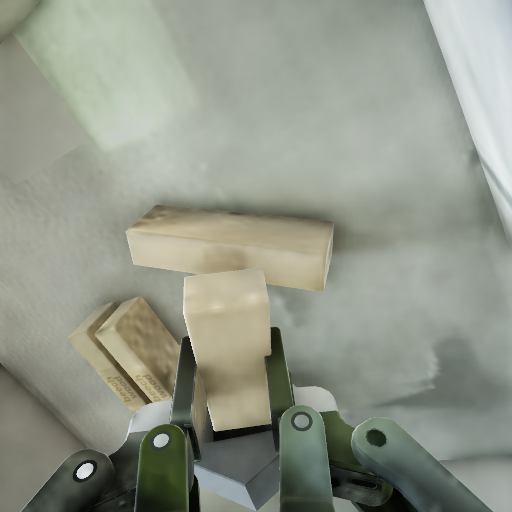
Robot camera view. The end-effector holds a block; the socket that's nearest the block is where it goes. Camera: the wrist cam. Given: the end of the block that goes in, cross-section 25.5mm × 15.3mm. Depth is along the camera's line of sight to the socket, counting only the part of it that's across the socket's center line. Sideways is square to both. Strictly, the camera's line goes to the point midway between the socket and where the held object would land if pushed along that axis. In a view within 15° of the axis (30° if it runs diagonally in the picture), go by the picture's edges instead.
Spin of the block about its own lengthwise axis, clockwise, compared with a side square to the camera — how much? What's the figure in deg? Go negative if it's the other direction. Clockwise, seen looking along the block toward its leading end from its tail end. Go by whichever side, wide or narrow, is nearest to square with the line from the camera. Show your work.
Across its leading end, its midline runs from (213, 414) to (271, 406)
Square to the camera, that would run from (213, 417) to (271, 403)
So it's rolled about 6° clockwise
=> 6

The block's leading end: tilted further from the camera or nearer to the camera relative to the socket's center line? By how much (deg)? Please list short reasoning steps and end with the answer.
If it were straight, the block would be seen about 29° from end-on
It's seen about 27° from end-on
Its tail end leans 29 - 27 = 2° nearer to the camera, so its leading end points further from the camera
=> Further, 2°

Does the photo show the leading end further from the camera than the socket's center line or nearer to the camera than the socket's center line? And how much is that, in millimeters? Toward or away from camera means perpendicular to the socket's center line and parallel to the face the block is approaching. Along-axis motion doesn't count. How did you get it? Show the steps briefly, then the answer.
Leading end at (242, 410), socket at (237, 412)
Gap along the axis ≈ 2.2 mm
Pushed straight in, it lands at (243, 413)
Its miss has a component of 2.5 px nearer to the camera
Scale that way ≈ 2.17 px/mm
Offset = 2.5 / 2.17 = 1.2 mm
=> Nearer, 1.2 mm

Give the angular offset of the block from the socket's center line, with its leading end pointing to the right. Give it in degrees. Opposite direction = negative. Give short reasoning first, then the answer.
Leading end at (242, 410)
50 mm back along its center line: (228, 340)
If it were straight, that would be at (217, 339)
The difference has a component of 10.2 px to the right
At about 2.97 px/mm, that's 10.2 / 2.97 = 3.4 mm
Its tail end leans asin(3.4 / 50) = 4° that way, so its leading end points to the left
=> -4

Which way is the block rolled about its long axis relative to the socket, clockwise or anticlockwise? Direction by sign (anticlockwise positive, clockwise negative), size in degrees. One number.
-1

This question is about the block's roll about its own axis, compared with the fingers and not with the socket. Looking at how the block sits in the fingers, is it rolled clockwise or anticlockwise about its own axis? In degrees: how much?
Anticlockwise, 2°

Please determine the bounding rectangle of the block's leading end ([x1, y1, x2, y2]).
[212, 390, 274, 432]

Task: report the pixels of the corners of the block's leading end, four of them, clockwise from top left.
(212, 398), (269, 390), (274, 424), (213, 432)

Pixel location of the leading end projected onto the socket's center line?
(236, 410)

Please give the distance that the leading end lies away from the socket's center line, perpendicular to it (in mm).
2.4 mm
